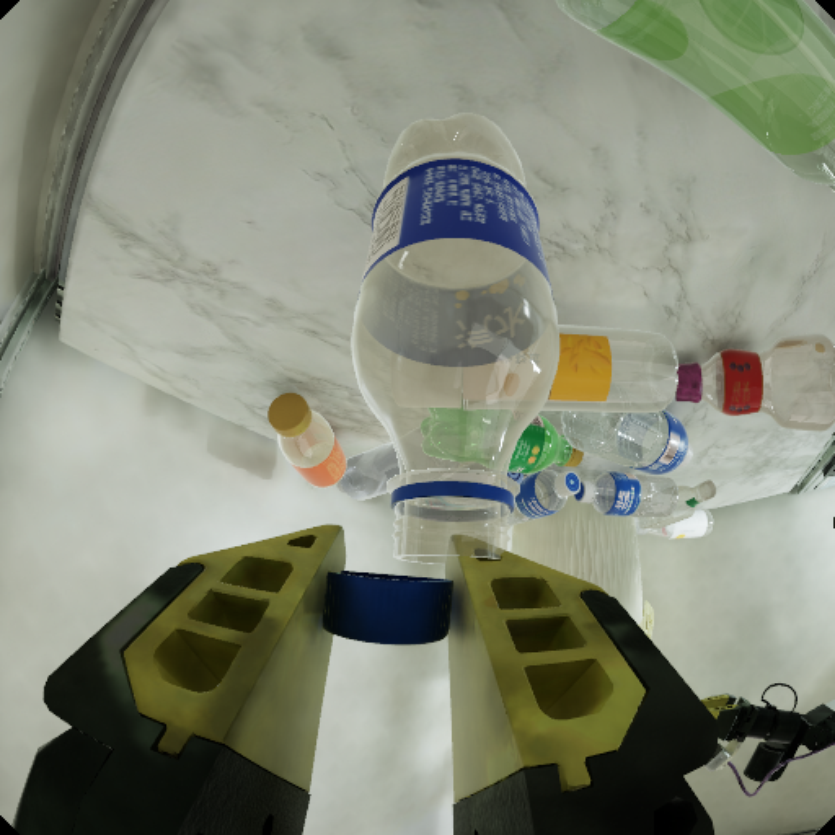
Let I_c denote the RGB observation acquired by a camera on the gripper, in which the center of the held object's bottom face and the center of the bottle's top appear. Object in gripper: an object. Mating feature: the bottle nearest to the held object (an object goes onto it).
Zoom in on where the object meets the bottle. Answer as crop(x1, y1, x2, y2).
crop(230, 430, 600, 800)
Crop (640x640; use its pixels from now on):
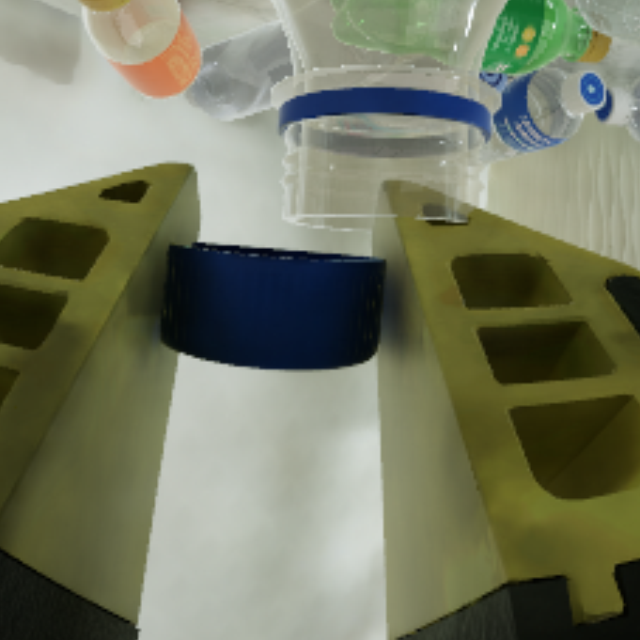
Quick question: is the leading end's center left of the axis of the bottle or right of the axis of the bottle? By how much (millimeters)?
Left, 13.3 mm
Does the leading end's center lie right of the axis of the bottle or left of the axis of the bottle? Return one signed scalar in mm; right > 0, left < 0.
-13.3
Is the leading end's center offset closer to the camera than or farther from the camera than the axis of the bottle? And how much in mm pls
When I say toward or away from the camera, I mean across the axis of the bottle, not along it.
Can't tell exactly from this view: probably between 5.0 mm closer and 9.0 mm farther. A closer look or another angle would help.
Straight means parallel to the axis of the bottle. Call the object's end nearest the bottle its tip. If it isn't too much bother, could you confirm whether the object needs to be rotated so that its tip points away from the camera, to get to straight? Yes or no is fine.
Yes
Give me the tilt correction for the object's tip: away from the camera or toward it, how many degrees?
Away from the camera, 4°
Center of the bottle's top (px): (381, 226)
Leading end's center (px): (273, 252)
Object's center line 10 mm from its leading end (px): (267, 329)
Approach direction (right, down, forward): [0.07, -0.90, 0.42]
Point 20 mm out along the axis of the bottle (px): (371, 380)
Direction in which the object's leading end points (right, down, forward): [0.07, -0.93, 0.36]
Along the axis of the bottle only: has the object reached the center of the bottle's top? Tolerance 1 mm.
No
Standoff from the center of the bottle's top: 4.4 mm
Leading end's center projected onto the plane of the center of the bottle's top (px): (276, 218)
